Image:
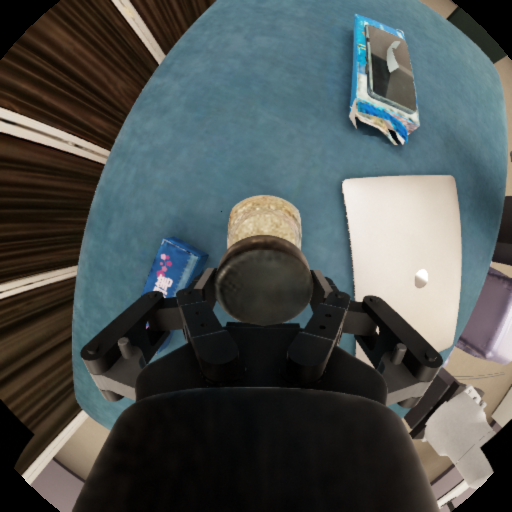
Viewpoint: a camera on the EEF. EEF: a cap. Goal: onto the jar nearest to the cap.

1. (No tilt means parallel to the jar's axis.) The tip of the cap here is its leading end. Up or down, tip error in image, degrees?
Up 23°
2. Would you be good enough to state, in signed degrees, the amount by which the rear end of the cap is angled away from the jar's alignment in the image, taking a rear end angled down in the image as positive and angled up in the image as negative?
+23°
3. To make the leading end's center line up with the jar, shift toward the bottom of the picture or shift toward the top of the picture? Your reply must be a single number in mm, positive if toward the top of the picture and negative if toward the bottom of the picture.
19
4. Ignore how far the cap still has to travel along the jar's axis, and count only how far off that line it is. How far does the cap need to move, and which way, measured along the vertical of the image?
19 mm toward the top
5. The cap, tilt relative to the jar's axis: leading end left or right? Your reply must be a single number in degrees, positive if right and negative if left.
0
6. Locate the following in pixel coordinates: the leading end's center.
(263, 276)
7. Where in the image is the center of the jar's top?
(264, 246)
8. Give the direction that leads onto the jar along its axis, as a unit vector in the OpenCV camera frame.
[0.04, -0.13, 0.99]
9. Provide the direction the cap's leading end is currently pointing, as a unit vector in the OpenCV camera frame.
[0.04, -0.50, 0.86]
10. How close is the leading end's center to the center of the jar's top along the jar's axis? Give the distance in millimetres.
Unclear when looking along the axis: roughly 21 to 40 mm. A look from the side would help.
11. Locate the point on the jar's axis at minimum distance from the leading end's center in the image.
(263, 250)
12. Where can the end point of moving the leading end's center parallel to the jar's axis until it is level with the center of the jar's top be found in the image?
(263, 268)
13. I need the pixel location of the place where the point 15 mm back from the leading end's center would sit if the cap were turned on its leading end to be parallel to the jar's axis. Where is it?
(263, 281)
